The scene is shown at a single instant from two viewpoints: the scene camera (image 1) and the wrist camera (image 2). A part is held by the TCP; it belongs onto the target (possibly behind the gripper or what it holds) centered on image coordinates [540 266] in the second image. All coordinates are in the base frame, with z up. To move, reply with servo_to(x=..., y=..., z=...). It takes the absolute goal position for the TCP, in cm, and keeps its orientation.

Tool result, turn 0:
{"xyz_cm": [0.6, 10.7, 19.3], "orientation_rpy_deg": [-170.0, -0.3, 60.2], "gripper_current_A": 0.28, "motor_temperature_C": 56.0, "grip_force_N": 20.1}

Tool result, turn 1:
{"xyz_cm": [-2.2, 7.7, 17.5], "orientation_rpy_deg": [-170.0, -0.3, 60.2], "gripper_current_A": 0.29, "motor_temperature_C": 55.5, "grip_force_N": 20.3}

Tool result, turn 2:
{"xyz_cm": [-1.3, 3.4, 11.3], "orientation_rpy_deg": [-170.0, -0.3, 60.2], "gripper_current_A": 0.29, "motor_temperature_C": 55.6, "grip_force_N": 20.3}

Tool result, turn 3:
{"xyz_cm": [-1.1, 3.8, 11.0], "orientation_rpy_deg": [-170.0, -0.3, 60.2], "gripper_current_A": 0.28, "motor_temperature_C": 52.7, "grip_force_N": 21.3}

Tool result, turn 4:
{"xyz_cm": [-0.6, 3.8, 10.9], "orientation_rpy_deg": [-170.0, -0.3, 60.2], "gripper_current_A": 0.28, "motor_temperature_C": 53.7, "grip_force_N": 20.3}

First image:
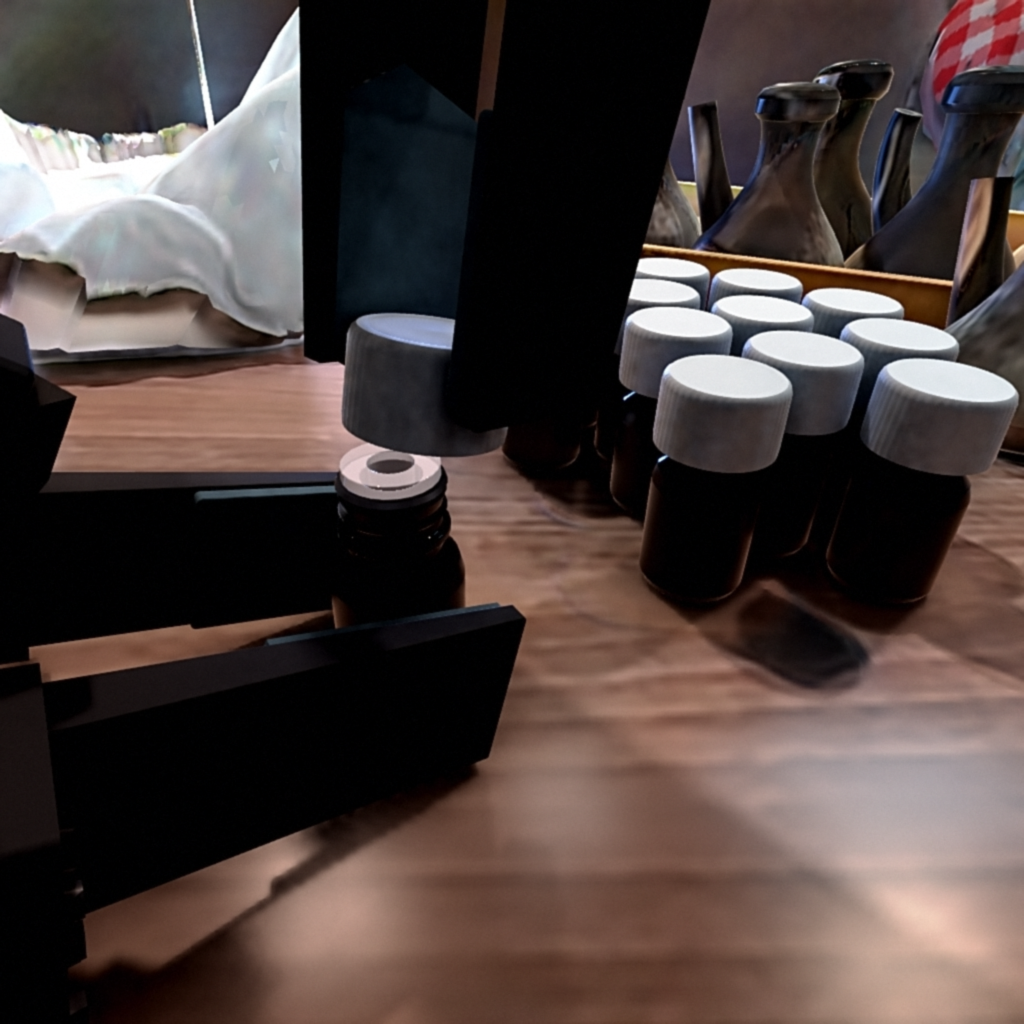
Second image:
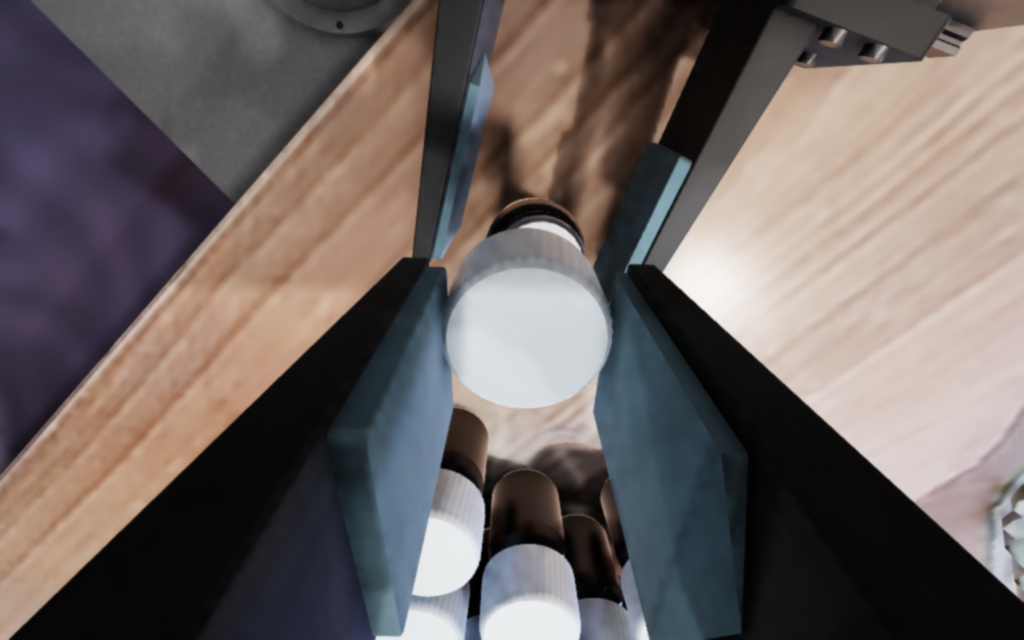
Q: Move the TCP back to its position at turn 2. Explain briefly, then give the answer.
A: Now at [-0.6, 3.8, 10.9]
Move by [-0.7, -0.4, 0.4]
x: -0.6 - 0.7 = -1.3
y: 3.8 - 0.4 = 3.4
z: 10.9 + 0.4 = 11.3
Final answer: servo_to(x=-1.3, y=3.4, z=11.3)
